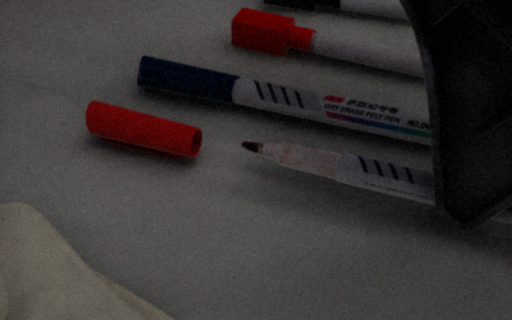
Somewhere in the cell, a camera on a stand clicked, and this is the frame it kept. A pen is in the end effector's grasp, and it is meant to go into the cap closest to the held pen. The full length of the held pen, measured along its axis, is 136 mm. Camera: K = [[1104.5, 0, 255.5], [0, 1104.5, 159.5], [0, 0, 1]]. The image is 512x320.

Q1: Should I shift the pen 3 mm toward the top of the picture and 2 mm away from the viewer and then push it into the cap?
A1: Not yet. That move goes the wrong way. Move the pen 3 mm toward the bottom of the picture and 2 mm away from the viewer. Then push it straight in.

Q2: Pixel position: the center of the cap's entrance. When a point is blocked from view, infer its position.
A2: (196, 143)

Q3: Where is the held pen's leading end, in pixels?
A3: (241, 144)

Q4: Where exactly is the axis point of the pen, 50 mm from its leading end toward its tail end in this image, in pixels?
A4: (379, 176)

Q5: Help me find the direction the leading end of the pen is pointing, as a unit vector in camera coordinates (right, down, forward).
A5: [-0.92, -0.22, 0.32]

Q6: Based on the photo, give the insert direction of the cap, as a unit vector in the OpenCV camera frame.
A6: [-0.93, -0.23, 0.30]

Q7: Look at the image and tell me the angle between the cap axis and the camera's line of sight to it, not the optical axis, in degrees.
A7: 70°

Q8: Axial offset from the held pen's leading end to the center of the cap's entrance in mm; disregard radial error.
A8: 17 mm

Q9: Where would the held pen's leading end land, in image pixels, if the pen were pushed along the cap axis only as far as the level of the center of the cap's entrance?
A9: (196, 132)

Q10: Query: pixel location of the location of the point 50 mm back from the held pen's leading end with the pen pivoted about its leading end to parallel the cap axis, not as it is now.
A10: (380, 178)

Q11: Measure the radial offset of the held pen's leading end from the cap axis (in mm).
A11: 4 mm
